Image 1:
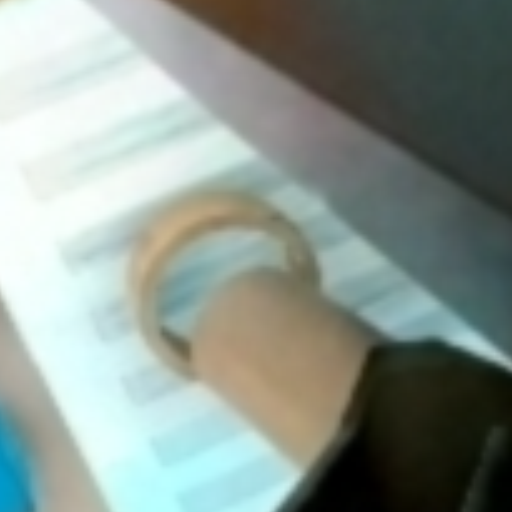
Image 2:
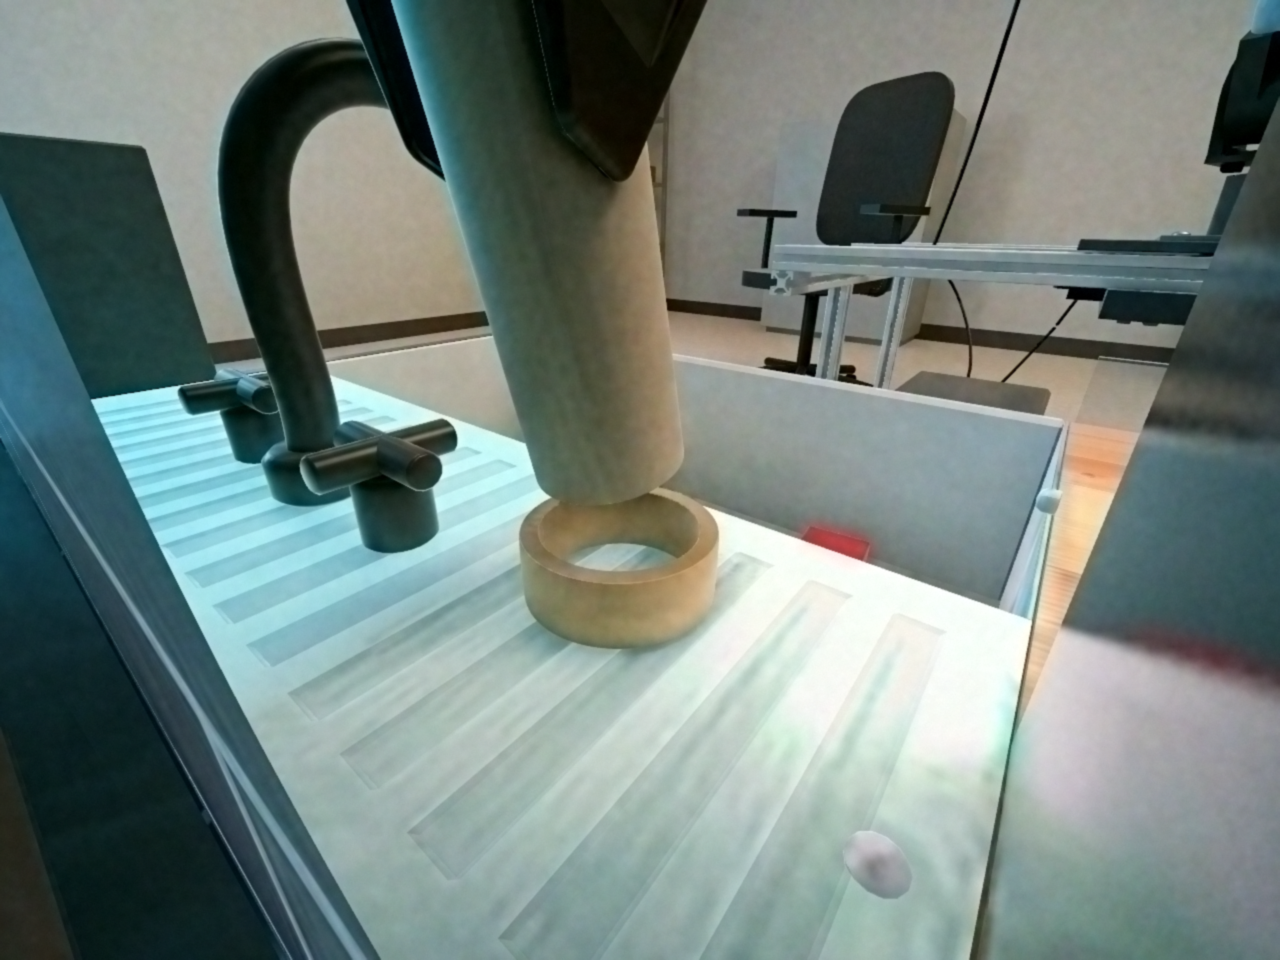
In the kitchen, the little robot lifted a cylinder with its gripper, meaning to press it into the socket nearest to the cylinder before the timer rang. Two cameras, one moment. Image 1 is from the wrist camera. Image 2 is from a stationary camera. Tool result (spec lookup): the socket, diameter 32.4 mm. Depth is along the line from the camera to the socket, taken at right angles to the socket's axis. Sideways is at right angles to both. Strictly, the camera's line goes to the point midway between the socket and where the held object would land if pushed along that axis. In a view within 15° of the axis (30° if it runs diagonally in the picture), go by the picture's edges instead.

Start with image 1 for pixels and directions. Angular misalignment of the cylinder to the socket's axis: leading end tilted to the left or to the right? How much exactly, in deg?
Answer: Left, 12°
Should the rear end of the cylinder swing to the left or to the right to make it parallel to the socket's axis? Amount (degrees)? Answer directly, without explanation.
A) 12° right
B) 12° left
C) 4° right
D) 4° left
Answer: B
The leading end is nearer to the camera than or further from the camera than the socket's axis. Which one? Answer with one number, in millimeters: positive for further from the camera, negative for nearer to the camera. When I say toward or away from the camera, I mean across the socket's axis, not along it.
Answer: 2
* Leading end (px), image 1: (255, 333)
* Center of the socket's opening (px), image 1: (232, 301)
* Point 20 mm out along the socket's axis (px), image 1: (256, 341)
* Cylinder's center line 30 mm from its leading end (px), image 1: (329, 391)
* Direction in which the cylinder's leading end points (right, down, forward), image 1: [-0.52, -0.34, 0.78]
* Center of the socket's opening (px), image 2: (619, 524)
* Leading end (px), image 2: (610, 461)
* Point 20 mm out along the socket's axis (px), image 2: (619, 432)
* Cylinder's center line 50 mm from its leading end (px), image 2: (548, 169)
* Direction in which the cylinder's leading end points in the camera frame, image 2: [0.15, 0.83, 0.54]
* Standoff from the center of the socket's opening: 14 mm
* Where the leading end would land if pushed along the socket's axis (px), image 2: (610, 523)
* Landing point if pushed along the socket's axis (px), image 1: (238, 307)
